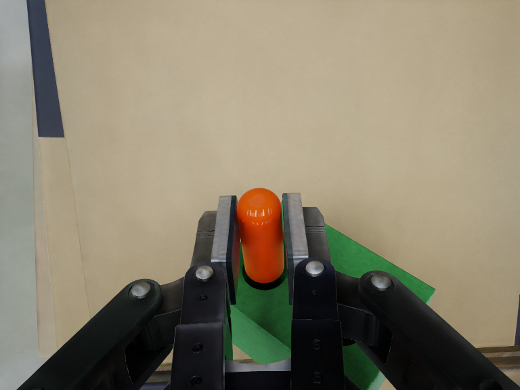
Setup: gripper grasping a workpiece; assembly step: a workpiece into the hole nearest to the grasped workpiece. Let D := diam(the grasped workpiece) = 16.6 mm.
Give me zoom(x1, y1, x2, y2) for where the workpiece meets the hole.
zoom(190, 170, 340, 320)
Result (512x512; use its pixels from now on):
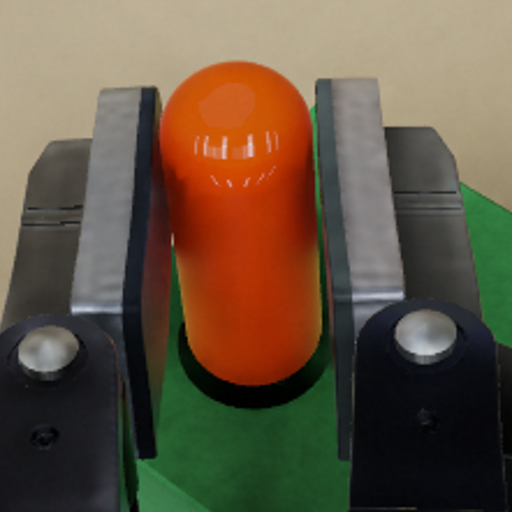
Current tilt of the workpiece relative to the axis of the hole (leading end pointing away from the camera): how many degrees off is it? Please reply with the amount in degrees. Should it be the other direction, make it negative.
4
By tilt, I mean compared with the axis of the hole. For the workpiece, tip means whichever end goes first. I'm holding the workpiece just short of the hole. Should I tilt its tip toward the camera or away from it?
Toward the camera.
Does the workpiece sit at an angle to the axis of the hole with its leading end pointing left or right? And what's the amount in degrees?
1 degree right
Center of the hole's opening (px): [254, 340]
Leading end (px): [254, 326]
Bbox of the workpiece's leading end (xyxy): [186, 267, 321, 387]
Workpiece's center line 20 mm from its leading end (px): [246, 242]
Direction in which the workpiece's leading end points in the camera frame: [0.05, 0.59, 0.81]
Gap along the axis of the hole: 3 mm
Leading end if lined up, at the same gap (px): [253, 326]
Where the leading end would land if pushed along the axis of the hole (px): [254, 340]
